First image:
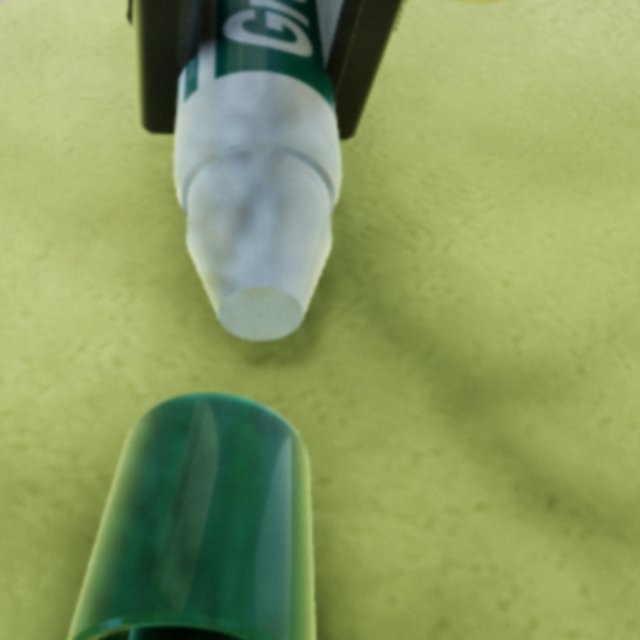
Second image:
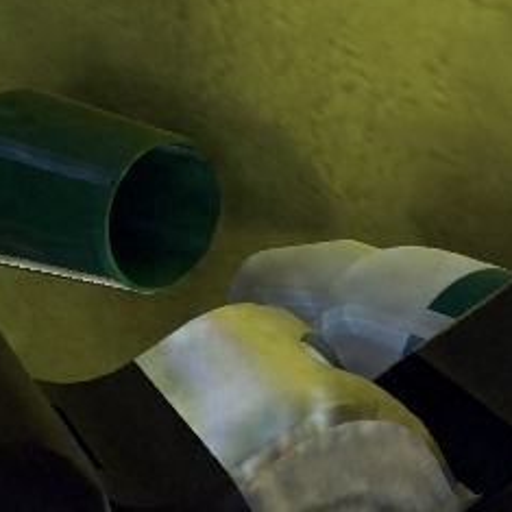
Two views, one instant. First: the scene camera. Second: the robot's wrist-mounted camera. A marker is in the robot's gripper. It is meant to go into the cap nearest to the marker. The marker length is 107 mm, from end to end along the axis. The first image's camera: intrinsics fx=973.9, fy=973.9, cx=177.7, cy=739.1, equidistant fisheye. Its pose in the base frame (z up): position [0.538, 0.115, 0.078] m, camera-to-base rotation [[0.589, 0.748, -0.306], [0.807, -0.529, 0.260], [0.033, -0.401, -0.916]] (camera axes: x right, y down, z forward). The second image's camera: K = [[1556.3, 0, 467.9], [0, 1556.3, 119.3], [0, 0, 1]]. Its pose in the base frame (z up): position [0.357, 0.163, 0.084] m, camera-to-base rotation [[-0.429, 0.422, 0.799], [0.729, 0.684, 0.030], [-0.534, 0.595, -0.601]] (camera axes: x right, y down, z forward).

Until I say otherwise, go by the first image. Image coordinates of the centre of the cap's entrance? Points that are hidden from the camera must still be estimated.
(217, 454)
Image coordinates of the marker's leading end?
(260, 314)
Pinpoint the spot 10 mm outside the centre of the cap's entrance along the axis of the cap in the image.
(226, 376)
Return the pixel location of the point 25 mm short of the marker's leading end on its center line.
(256, 148)
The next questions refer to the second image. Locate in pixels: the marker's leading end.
(263, 292)
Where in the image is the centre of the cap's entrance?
(165, 215)
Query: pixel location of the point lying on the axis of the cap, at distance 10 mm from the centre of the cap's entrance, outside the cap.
(239, 235)
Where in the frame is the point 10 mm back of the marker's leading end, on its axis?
(332, 319)
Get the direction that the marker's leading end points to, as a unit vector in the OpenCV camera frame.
[-0.70, -0.17, 0.69]
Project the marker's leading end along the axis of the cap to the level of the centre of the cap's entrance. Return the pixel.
(149, 259)
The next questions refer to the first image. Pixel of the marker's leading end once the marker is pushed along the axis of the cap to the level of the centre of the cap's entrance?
(249, 429)
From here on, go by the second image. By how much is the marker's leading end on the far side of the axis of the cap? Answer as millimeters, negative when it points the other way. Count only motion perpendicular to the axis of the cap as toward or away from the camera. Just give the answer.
-0.4
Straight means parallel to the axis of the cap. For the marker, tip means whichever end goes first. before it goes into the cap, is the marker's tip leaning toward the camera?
no
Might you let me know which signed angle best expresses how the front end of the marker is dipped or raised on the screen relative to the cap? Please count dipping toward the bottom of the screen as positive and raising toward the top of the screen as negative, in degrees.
-3°
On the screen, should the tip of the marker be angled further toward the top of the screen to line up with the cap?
No
